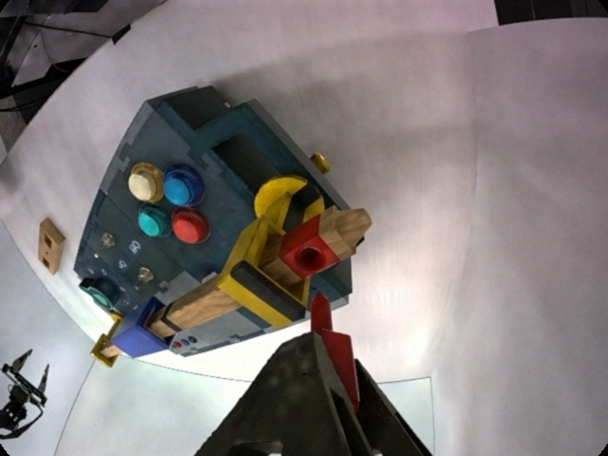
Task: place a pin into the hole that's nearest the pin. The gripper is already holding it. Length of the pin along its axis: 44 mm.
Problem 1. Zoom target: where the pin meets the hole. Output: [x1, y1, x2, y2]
[280, 210, 430, 360]
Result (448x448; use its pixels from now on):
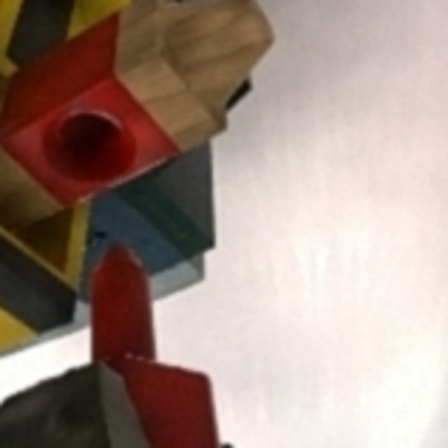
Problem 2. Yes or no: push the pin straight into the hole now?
No. Tilt the pin's rear end 6° left and 5° to the far side, pivoting on its leading end. Shift the pin 5 mm left and 3 mm to the near side. Then slide it straight in.
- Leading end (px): (118, 252)
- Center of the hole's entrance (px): (88, 147)
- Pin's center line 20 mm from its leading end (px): (125, 387)
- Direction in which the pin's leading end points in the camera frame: [0.01, -0.50, 0.86]
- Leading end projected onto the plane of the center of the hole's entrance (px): (125, 171)
